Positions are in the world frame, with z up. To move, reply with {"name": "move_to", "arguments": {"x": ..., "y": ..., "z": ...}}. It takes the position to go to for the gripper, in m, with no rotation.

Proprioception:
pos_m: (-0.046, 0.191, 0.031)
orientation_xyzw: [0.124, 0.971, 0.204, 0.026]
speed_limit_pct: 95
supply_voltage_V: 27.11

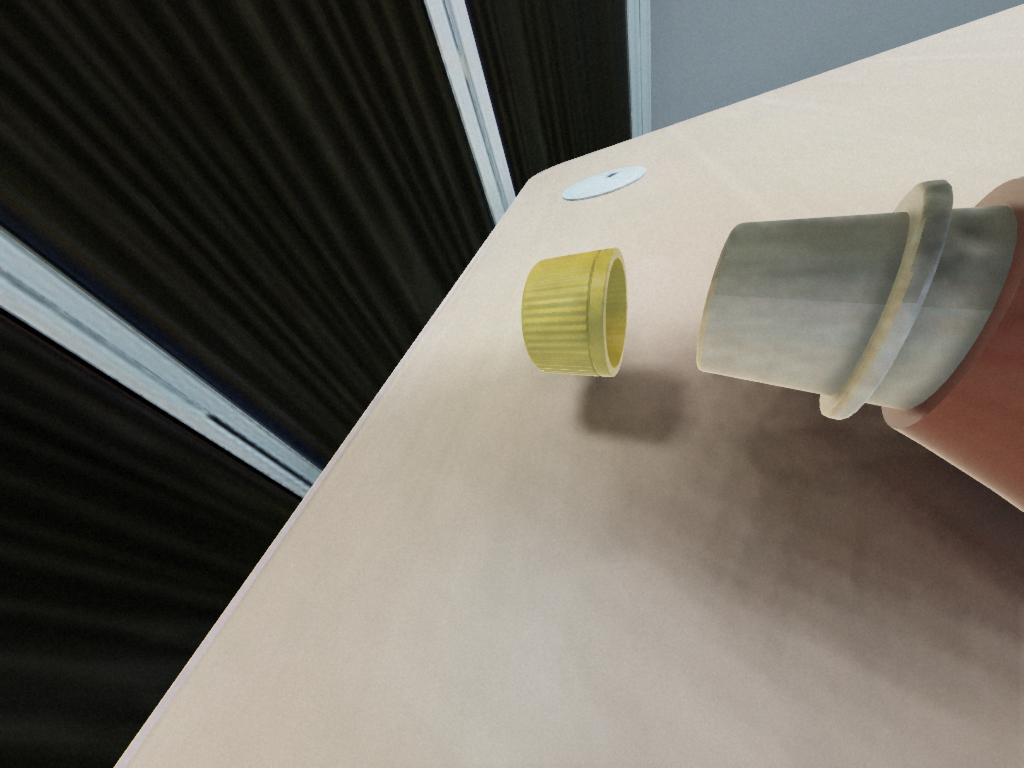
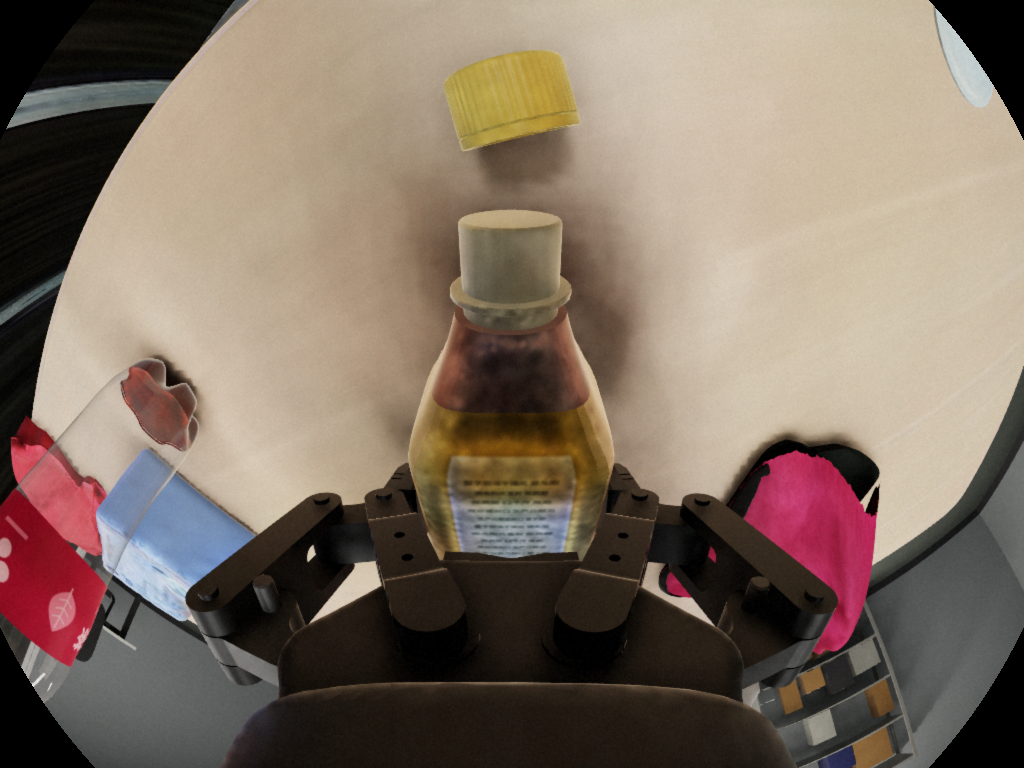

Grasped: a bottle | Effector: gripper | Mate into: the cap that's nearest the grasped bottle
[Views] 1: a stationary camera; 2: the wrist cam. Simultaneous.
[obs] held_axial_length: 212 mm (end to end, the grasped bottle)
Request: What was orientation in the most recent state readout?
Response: [0.124, 0.971, 0.204, 0.026]
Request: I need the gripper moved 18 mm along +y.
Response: {"name": "move_to", "arguments": {"x": -0.046, "y": 0.209, "z": 0.031}}
